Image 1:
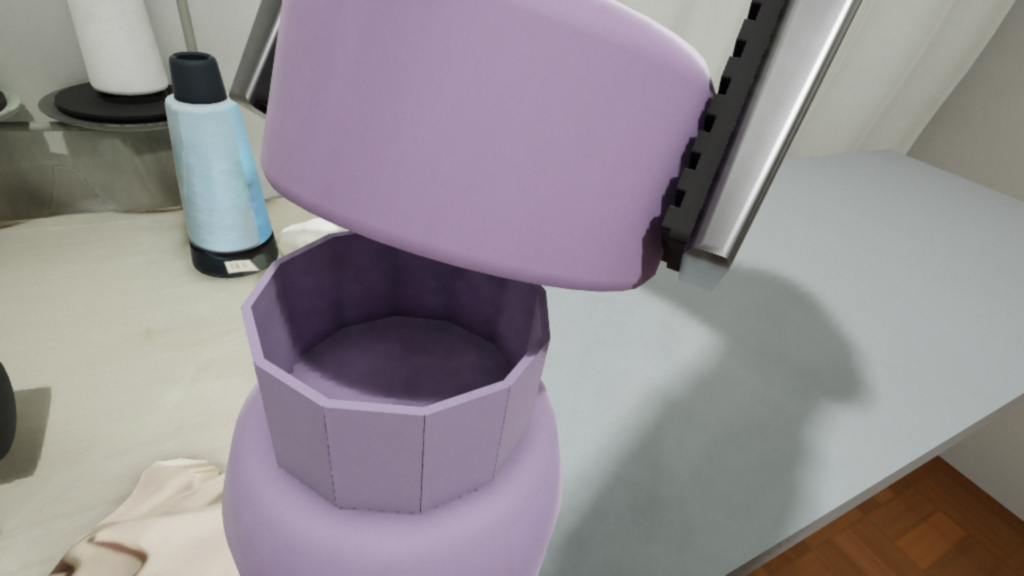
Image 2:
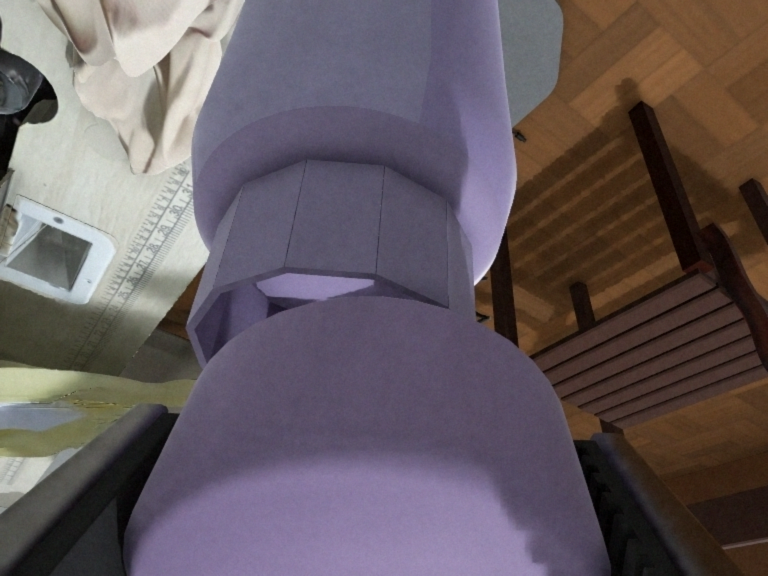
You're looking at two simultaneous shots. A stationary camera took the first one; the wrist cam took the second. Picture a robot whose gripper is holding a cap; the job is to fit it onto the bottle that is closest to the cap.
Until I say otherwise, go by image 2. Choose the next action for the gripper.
Swing the cap's tail end 20° farther from the camera, pivoting on its leading end. Shift the cap 8 mm left and 4 mm farther from the camera. Then guide it straight on.
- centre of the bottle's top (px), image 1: (406, 298)
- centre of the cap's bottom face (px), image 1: (467, 217)
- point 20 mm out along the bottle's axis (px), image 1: (407, 188)
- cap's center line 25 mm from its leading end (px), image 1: (516, 38)
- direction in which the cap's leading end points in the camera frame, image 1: [-0.28, 0.92, 0.28]
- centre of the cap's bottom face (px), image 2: (375, 447)
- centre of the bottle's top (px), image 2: (332, 358)
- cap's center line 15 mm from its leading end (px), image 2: (368, 536)
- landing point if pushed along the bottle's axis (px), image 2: (381, 351)
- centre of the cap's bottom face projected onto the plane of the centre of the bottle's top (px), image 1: (459, 307)
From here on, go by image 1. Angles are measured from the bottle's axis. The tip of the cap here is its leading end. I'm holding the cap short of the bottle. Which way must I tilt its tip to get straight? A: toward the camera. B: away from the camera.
B
